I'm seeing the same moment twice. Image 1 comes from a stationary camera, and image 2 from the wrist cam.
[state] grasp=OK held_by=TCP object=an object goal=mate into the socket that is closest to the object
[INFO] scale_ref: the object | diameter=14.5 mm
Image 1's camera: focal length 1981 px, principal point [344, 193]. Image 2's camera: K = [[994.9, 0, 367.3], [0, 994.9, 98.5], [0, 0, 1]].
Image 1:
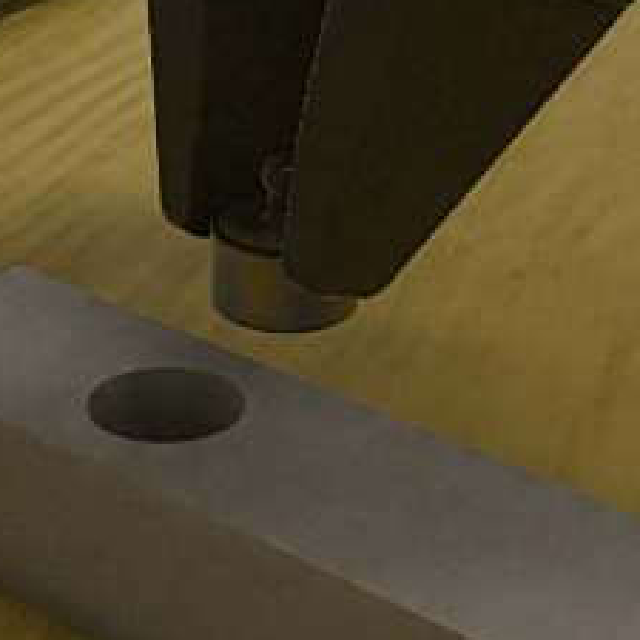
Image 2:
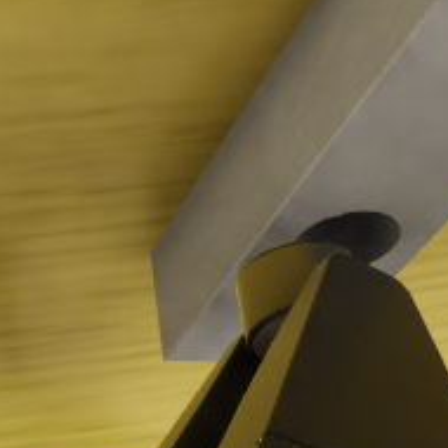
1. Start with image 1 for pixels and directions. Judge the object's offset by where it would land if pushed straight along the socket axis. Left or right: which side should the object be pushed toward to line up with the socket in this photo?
left
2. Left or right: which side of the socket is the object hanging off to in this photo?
right
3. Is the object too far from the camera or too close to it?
Too far from the camera, by 5.8 mm.
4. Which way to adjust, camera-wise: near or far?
Near.
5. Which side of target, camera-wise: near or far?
Far.
